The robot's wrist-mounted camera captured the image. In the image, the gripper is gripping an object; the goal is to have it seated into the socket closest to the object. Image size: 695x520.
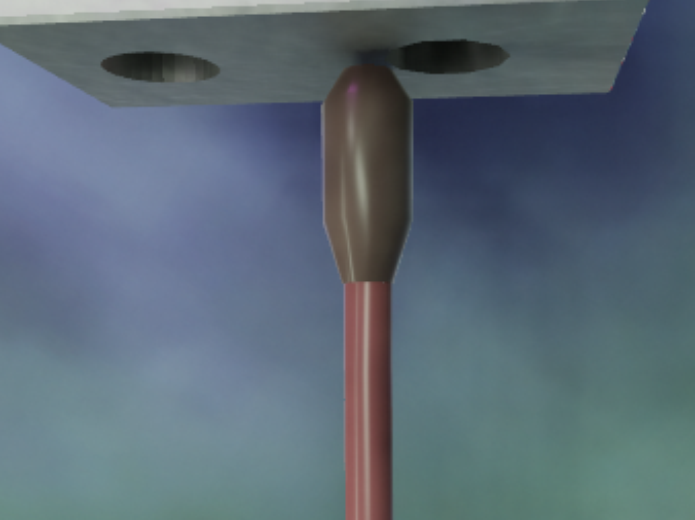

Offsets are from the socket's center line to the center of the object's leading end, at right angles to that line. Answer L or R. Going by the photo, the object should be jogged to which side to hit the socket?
R
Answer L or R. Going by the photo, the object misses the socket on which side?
L
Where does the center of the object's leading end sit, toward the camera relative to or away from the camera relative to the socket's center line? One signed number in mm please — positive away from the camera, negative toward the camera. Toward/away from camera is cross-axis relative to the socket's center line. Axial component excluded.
-0.6
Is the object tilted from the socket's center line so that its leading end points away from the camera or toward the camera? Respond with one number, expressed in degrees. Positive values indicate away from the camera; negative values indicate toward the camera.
0
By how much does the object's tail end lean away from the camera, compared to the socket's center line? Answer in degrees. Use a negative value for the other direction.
0
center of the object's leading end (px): [366, 71]
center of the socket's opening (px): [447, 57]
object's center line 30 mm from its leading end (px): [368, 384]
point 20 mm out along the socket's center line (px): [443, 270]
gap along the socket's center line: 1.3 mm
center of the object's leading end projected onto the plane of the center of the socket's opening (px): [366, 57]
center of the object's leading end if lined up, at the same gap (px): [446, 72]
